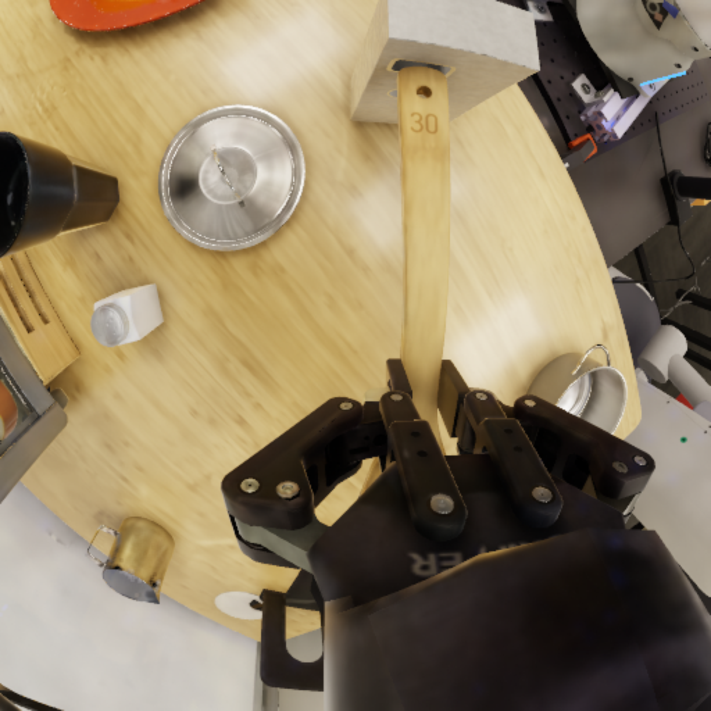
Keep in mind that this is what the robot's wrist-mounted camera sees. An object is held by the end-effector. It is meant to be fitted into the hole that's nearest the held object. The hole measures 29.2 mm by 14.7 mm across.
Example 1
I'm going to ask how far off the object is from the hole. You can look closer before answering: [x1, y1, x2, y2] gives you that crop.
[330, 30, 520, 220]
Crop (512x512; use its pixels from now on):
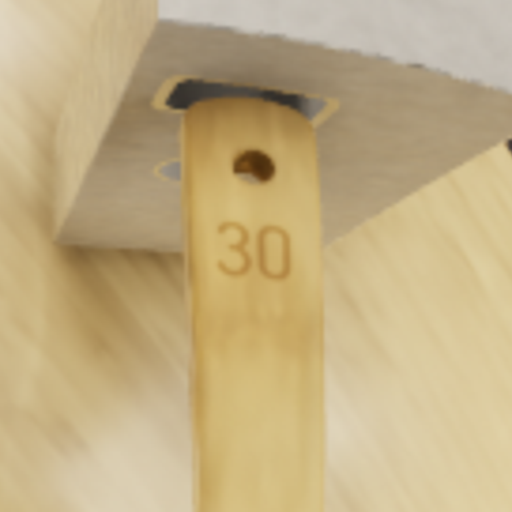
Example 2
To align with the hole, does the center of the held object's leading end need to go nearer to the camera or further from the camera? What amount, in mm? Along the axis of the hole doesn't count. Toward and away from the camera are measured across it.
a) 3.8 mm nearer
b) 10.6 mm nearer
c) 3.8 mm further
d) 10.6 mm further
c
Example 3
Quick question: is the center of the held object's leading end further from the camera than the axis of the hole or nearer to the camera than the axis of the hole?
nearer
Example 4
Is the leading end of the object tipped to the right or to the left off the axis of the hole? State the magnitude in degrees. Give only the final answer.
left, 1°
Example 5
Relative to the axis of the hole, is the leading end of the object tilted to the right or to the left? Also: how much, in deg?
left, 1°
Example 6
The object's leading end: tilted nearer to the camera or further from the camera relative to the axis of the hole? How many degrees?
further, 8°
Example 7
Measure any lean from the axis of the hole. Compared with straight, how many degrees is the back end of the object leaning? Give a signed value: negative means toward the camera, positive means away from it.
-8°
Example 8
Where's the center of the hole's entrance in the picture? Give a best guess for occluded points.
(245, 102)
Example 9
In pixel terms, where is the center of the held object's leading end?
(245, 105)
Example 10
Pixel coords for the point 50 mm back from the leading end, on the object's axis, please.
(253, 337)
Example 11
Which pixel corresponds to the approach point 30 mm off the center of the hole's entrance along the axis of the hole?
(248, 239)
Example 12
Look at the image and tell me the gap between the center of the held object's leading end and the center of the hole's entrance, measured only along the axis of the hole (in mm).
2.5 mm
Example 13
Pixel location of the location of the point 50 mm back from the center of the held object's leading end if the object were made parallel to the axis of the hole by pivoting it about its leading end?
(248, 347)
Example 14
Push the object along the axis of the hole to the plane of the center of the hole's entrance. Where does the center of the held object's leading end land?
(244, 94)
